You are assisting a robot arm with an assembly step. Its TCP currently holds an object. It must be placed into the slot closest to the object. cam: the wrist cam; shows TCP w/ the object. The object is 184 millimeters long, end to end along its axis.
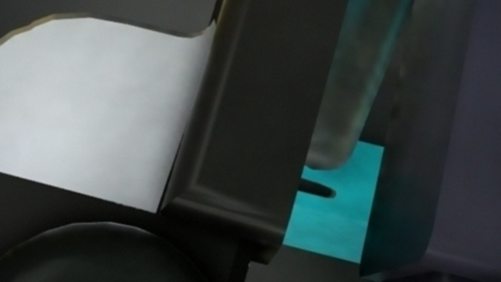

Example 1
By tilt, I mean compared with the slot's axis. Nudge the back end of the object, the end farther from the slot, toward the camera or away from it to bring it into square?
Away from it

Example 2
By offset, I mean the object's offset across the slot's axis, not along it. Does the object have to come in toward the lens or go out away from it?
out

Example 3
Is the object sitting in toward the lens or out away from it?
in
